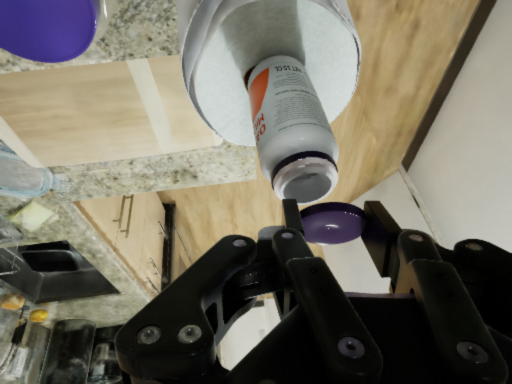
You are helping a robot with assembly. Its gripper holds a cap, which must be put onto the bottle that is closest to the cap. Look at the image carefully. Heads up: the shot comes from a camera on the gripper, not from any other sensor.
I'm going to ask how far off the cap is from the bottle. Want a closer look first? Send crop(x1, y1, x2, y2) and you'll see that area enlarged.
crop(250, 130, 390, 270)
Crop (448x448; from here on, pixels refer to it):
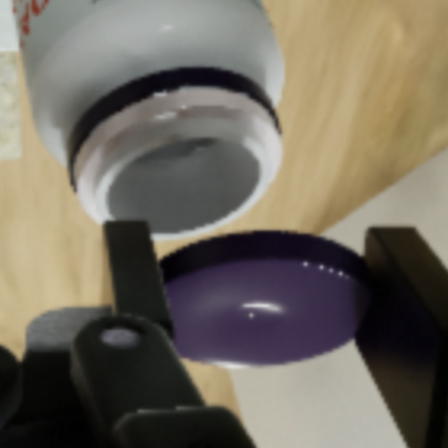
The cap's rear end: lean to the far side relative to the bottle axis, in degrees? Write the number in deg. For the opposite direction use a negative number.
0
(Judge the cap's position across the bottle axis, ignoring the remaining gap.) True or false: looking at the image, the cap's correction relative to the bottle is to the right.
False
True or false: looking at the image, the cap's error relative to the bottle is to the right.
True
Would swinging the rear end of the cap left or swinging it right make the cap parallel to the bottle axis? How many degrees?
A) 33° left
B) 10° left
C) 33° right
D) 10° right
D
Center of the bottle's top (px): (183, 190)
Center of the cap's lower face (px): (252, 291)
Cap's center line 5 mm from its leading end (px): (255, 319)
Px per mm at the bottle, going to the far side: 3.3
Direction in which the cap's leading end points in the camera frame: [0.04, -0.82, 0.56]
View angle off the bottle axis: 54°
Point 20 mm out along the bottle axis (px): (210, 283)
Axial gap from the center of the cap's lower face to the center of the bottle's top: 0.0232 m
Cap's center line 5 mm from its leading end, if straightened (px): (261, 317)
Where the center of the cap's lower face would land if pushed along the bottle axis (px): (218, 182)
